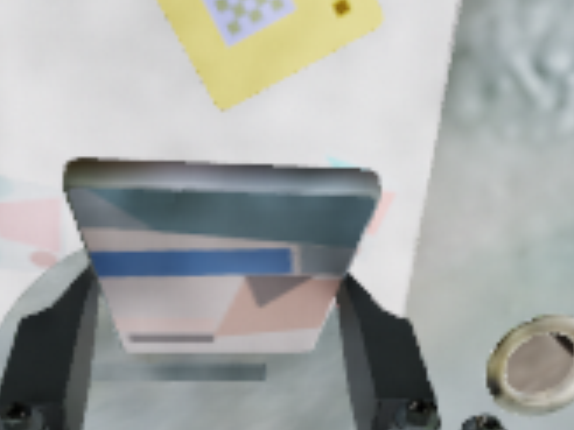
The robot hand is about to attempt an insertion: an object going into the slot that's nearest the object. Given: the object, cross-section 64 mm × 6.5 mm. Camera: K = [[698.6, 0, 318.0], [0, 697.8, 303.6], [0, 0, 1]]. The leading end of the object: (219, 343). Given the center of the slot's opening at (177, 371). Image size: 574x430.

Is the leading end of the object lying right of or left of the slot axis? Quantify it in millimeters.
right, 15 mm
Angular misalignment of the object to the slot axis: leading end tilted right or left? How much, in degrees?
0 degrees
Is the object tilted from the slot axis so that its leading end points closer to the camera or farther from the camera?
farther
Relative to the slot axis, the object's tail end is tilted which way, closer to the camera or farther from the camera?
closer
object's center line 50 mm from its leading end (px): (222, 287)
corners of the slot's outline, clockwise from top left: (85, 362), (266, 362), (266, 381), (83, 381)
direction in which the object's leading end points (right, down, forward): [-0.15, 0.36, 0.92]
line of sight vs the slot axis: 26 degrees
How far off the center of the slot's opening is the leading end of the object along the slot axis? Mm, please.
Hard to tell from this far: about 20 to 47 mm. A closer look would settle it.
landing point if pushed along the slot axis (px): (218, 373)
